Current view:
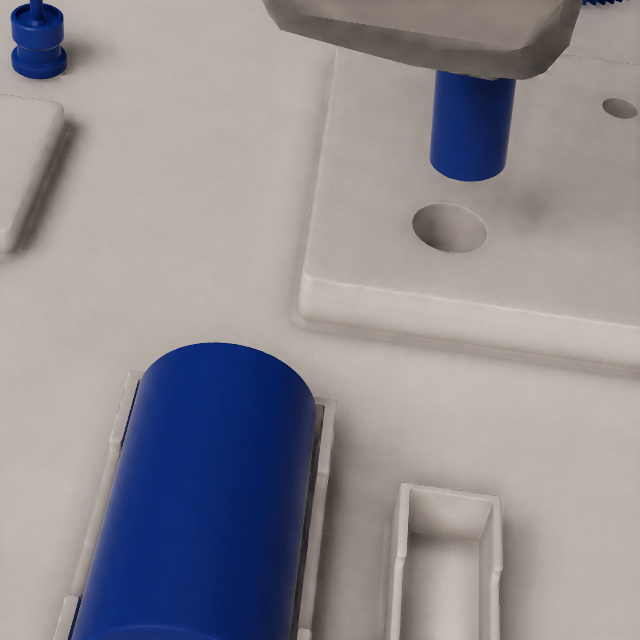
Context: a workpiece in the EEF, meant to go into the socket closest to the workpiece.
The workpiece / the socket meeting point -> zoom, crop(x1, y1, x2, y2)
crop(290, 40, 620, 370)
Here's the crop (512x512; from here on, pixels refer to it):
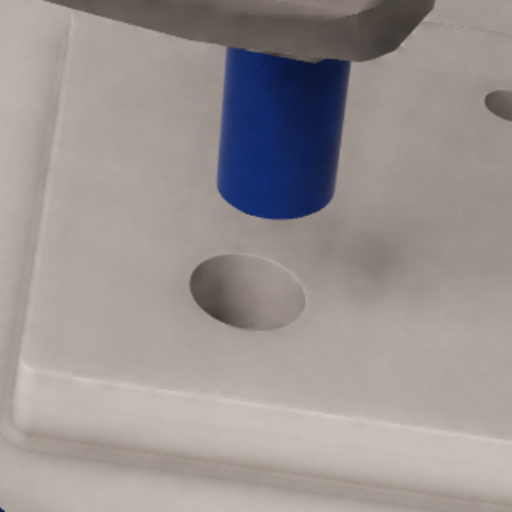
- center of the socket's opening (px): [248, 290]
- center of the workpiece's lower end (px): [275, 186]
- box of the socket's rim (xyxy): [190, 253, 305, 329]
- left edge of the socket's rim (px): [191, 276]
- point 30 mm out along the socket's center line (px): [290, 120]
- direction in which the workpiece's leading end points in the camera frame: [0.00, 0.73, 0.68]
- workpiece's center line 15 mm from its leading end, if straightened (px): [298, 95]
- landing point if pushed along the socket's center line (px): [246, 303]
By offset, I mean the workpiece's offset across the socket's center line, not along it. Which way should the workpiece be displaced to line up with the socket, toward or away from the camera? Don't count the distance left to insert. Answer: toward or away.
away
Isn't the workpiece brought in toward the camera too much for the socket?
Yes
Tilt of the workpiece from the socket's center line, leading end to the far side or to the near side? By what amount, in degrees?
0°
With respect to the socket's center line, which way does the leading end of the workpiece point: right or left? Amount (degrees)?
right, 7°
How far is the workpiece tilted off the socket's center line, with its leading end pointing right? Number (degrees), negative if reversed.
+7
